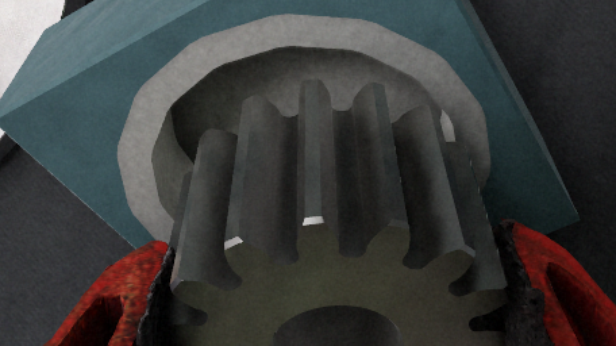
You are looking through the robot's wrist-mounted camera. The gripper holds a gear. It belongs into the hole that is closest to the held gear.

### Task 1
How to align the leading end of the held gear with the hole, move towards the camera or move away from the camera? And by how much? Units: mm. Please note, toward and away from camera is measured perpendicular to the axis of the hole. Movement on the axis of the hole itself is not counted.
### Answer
0.3 mm towards
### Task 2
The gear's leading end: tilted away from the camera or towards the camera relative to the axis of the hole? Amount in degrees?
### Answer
0°
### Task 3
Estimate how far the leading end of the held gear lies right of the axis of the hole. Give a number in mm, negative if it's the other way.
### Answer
3.2
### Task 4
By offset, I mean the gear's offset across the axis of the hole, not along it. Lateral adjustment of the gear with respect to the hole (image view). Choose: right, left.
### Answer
Left
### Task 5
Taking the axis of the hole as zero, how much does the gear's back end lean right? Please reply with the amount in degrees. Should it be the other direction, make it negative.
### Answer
0
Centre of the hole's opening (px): (307, 175)
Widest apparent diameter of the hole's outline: 304 px
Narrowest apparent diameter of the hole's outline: 229 px
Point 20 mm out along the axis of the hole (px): (308, 282)
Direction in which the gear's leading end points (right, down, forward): [-0.06, -0.54, 0.84]
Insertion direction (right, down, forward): [-0.06, -0.54, 0.84]
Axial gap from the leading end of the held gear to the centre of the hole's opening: 4.0 mm
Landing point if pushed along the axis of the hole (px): (329, 176)
